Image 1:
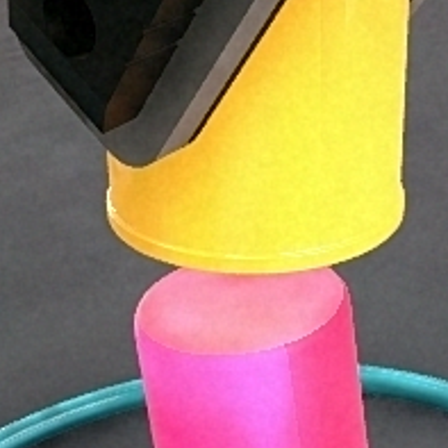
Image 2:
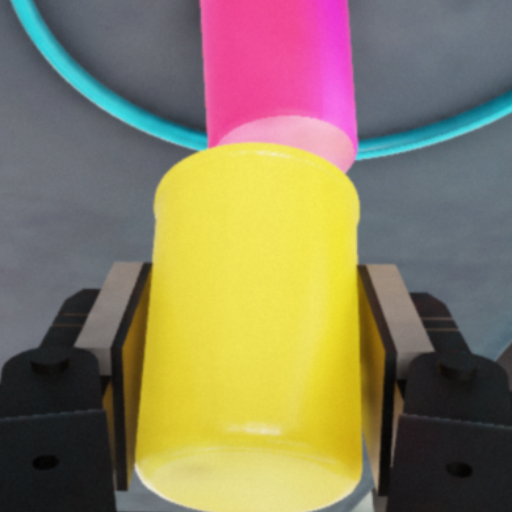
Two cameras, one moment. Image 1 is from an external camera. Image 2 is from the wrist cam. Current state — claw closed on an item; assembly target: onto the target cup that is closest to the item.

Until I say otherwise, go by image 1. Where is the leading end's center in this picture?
[255, 206]

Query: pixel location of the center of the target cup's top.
[239, 294]

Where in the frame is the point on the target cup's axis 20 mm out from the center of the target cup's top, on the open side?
[217, 146]

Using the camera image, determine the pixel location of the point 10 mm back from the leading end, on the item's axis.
[254, 128]

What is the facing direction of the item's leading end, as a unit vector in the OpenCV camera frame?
[0.01, 0.80, 0.60]

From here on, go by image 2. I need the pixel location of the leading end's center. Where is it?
[256, 207]

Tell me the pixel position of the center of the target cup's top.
[283, 161]

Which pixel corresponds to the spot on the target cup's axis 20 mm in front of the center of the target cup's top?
[289, 255]

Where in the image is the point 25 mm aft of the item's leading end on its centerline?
[252, 328]

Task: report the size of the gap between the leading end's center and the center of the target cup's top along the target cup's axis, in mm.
10 mm

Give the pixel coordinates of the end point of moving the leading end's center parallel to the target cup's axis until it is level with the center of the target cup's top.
[254, 162]

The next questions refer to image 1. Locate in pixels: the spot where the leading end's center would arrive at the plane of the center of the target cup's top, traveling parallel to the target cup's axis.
[264, 276]

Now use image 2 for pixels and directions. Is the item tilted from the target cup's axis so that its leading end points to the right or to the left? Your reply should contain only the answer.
Right

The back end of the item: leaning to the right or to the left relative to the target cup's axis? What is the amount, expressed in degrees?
Left, 3.4 degrees

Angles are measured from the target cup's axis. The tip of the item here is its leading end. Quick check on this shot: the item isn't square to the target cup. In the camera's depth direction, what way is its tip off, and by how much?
Away from the camera, 4.7°

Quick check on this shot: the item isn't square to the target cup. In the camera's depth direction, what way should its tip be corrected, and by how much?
Toward the camera, 4.7°

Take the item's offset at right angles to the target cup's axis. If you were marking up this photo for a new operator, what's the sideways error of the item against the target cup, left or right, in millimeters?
Left, 5 mm
